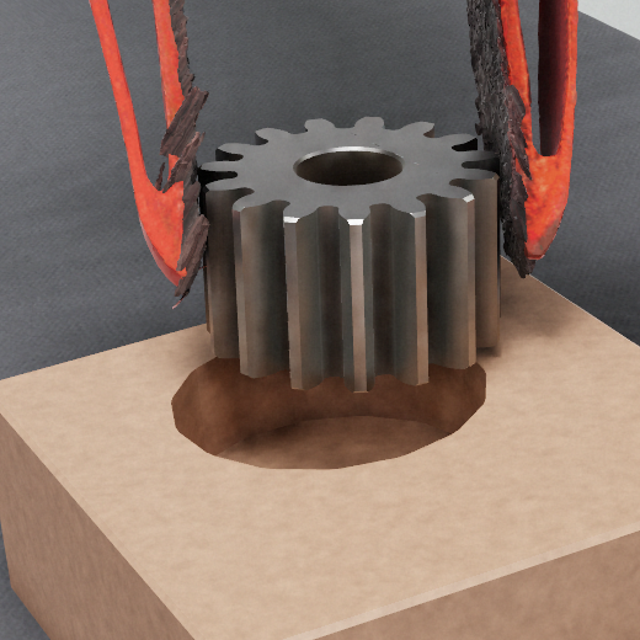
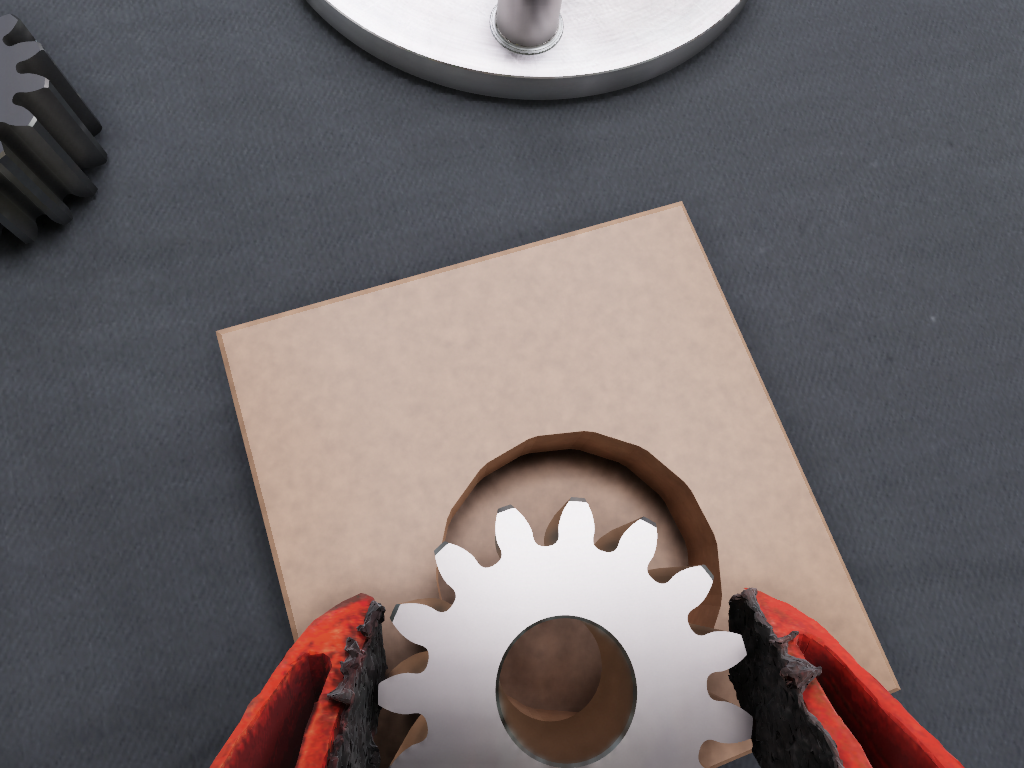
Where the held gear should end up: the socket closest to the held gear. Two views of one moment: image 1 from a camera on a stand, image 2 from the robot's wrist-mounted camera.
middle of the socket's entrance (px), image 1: [329, 393]
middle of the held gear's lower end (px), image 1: [354, 330]
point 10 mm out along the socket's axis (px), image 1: [322, 328]
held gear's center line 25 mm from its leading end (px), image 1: [349, 167]
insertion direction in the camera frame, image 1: [0.08, 0.90, 0.43]
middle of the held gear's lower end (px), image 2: [549, 664]
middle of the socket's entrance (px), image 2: [581, 571]
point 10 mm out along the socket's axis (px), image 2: [593, 569]
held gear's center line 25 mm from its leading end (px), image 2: [566, 689]
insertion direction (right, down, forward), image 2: [-0.08, 0.28, 0.96]
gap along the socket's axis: 2.9 mm
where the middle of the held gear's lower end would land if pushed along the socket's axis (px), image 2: [546, 662]
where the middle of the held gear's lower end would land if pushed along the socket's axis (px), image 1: [355, 349]
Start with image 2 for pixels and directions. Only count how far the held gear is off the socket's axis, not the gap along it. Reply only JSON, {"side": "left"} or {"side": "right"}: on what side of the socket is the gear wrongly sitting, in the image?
{"side": "left"}
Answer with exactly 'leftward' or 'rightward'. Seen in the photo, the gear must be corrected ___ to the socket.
rightward
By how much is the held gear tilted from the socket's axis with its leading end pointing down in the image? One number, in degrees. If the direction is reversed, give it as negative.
-1
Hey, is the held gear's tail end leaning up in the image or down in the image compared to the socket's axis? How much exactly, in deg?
down, 1 degree
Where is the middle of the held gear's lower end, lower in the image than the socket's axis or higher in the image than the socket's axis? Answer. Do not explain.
lower
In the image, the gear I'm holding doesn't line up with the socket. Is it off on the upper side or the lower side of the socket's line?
lower
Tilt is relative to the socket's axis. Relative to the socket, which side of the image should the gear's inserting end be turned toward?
Left
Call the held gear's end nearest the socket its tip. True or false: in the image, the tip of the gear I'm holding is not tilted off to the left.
True
